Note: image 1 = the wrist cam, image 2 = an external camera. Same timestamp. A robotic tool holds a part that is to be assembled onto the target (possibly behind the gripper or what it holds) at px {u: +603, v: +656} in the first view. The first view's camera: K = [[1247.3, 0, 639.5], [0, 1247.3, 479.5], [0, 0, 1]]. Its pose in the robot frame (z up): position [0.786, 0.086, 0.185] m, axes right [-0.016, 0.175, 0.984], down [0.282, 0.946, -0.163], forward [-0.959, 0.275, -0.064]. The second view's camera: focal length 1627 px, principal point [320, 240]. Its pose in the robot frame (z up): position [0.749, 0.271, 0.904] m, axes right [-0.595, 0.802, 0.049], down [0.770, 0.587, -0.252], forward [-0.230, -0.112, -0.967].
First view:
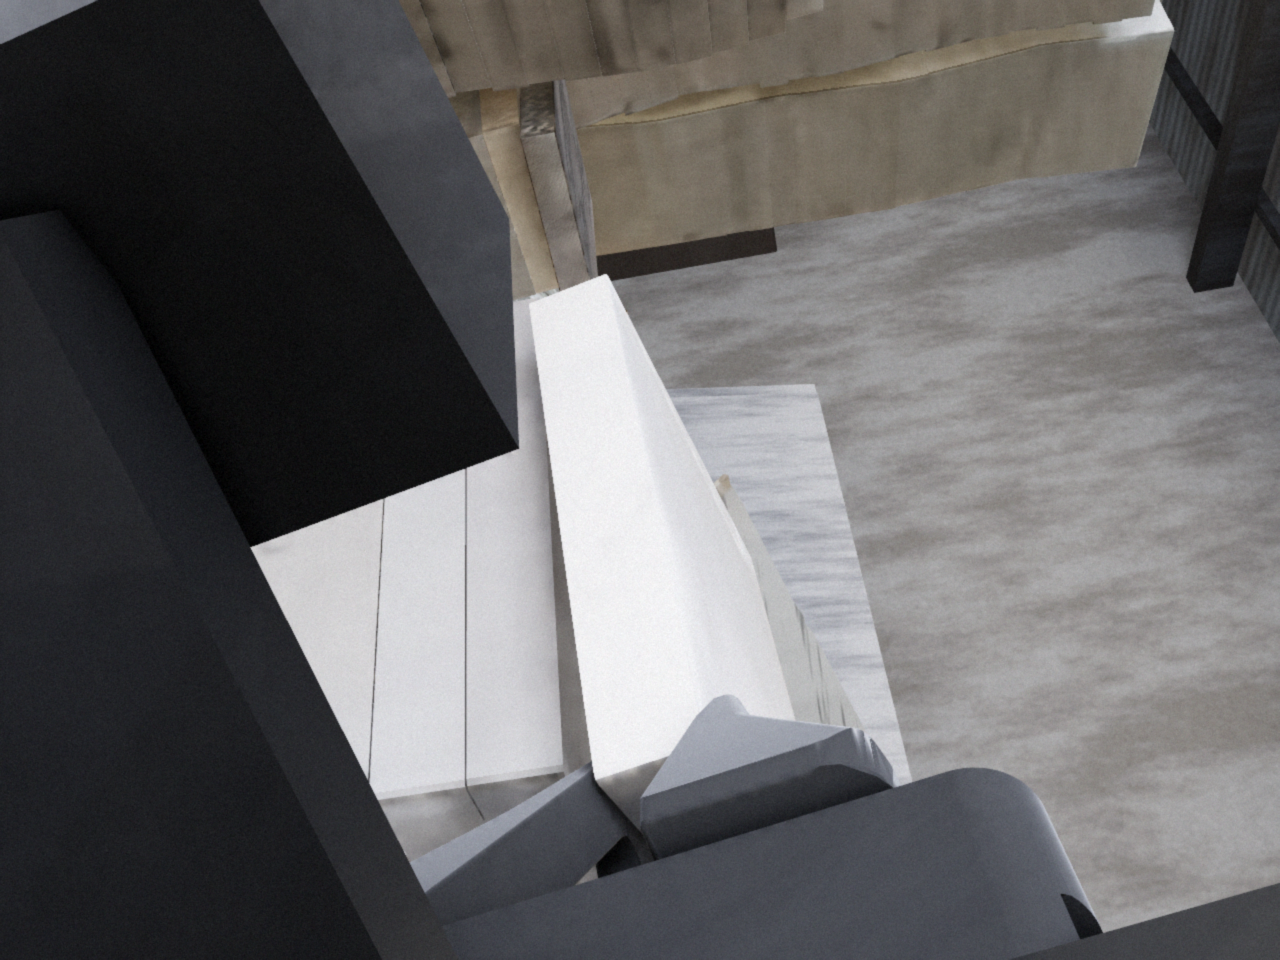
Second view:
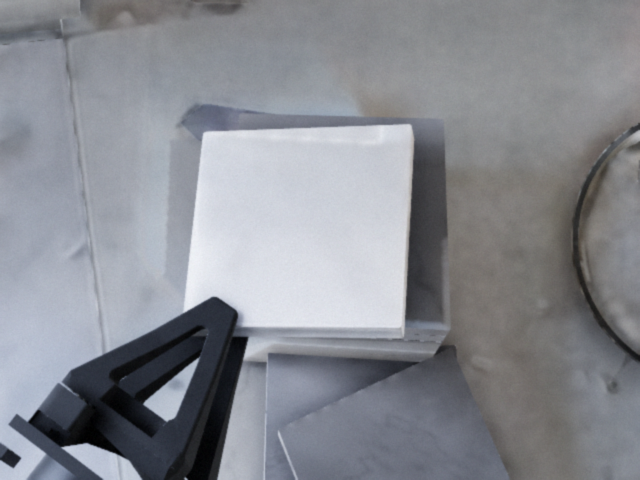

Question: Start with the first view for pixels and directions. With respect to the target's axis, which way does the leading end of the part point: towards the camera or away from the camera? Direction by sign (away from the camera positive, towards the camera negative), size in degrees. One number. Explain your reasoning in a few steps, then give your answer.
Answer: If it were straight, the part would be seen about 86° from end-on
It's seen about 79° from end-on
Its tail end leans 86 - 79 = 7° towards the camera, so its leading end points away from the camera
=> 7
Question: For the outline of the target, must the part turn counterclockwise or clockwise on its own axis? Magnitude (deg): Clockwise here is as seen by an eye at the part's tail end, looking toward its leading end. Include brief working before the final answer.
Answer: Across its leading end, its midline runs from [618, 450] to [711, 910]
Matched to the target, that would run from [616, 446] to [713, 913]
So it's rolled about 1° clockwise
=> Counterclockwise, 1°
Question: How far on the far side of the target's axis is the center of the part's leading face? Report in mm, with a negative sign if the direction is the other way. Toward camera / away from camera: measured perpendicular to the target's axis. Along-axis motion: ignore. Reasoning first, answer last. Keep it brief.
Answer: The first view: leading end at [658, 648], target at [603, 656]
The second view: leading end at [302, 235], target at [343, 219]
Let g be the gap along the axis, d the offset away from the first view's camera, and s the offset downward in the first view
s ≈ 0.1 mm
In the first view it looks 10.2 mm out along the axis: 0.99 g + 0.12 d = 10.2
In the second view it looks -16.7 mm across the axis (right is positive): 0.73 d + 0.68 s = -16.7
Solving: g = 13.1 mm, d = -23.0 mm
=> -23.0
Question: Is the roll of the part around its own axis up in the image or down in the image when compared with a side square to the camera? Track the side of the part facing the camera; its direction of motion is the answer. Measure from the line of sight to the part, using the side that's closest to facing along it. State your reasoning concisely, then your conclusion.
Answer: Across its leading end, its midline runs from [618, 450] to [711, 910]
Square to the camera, that would run from [575, 395] to [746, 915]
So it's rolled about 33° up in the image
=> Up
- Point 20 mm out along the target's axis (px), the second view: [345, 208]
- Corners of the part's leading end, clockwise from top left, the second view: [204, 139], [413, 137], [407, 338], [189, 336]
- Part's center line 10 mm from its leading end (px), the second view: [299, 228]
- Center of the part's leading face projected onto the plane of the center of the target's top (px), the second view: [301, 242]
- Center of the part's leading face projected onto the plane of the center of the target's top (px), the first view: [588, 659]
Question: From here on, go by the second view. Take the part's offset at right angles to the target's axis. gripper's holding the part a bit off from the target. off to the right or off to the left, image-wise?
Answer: to the left
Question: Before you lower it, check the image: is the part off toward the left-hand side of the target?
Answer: Yes
